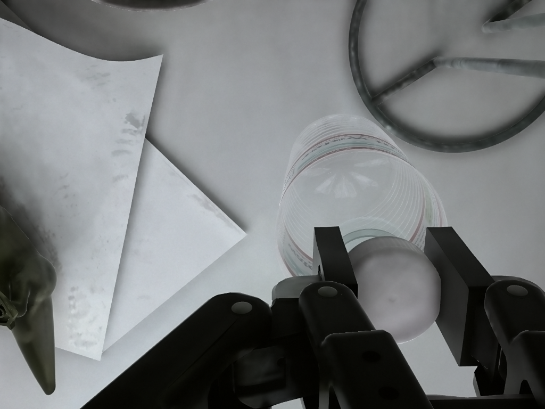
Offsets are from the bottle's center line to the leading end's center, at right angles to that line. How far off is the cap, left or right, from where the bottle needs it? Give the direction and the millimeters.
3.5 mm right
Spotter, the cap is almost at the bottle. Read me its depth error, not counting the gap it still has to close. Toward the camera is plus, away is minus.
+2.1 mm
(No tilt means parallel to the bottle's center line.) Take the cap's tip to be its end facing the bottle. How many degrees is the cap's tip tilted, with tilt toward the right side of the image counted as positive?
-5°
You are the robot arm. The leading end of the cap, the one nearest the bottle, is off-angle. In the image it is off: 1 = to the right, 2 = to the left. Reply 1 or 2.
2
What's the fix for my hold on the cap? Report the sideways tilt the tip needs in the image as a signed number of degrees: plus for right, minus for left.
5°
